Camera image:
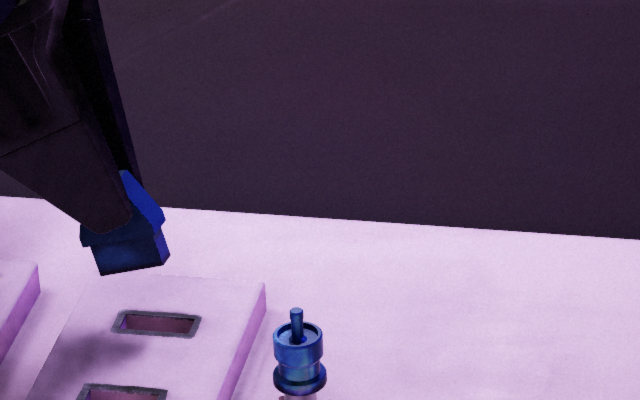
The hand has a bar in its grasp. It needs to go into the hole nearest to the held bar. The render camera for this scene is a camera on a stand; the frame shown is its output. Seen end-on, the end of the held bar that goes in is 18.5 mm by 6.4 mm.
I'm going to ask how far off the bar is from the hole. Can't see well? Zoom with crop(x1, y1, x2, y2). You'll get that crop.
crop(50, 150, 260, 360)
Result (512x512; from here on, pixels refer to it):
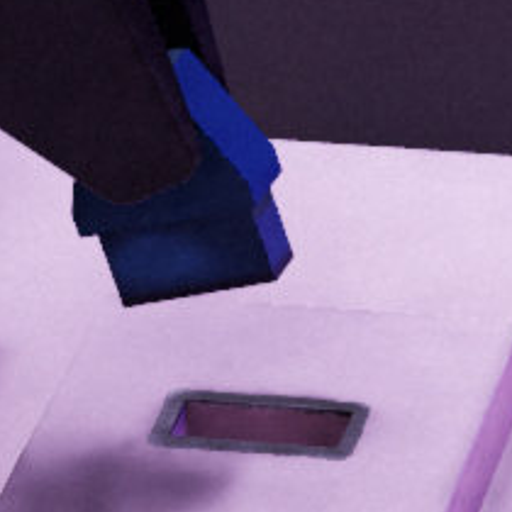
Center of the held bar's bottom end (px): (208, 281)
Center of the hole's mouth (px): (261, 423)
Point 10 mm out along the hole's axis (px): (254, 346)
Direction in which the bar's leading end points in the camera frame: [0.29, 0.89, 0.34]
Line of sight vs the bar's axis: 70.0 deg
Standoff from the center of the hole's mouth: 18.5 mm
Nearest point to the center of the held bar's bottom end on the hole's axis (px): (248, 280)
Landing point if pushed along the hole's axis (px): (221, 424)

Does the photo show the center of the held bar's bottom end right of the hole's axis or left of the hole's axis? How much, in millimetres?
Left, 4.3 mm

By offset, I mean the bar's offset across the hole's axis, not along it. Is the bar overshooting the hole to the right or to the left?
left

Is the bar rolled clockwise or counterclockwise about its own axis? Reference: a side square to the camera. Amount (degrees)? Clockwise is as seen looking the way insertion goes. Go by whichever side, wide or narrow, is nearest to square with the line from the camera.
Clockwise, 26.6 deg

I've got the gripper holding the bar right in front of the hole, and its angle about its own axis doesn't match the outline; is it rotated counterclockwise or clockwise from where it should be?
It's rotated 2.5° clockwise from where it should be.

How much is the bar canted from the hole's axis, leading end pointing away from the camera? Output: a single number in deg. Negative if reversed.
-10.7

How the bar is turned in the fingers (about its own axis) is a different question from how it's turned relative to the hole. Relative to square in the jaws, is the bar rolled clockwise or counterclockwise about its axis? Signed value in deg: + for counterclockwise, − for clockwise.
-5.8

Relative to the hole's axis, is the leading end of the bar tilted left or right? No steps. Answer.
Right

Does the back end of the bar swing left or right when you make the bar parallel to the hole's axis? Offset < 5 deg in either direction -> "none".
Right
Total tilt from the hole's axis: 17.2 deg
